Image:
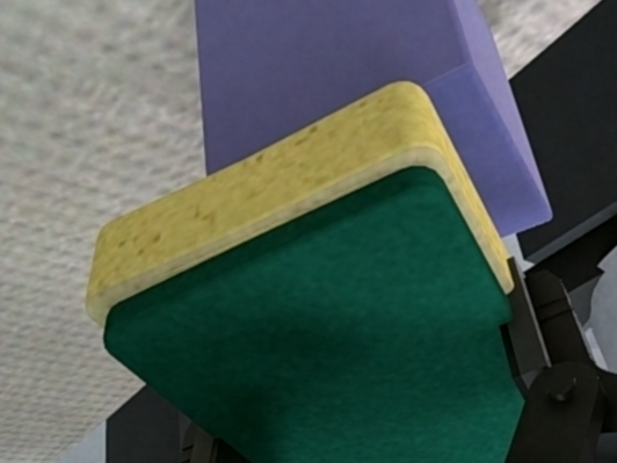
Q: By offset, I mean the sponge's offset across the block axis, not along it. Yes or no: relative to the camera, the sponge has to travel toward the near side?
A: No

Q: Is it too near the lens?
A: Yes

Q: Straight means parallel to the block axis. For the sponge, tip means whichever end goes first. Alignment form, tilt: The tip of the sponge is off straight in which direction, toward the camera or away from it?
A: The tip is off straight by 15° away from the camera.

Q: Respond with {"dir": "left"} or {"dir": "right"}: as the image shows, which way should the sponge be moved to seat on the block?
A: {"dir": "right"}
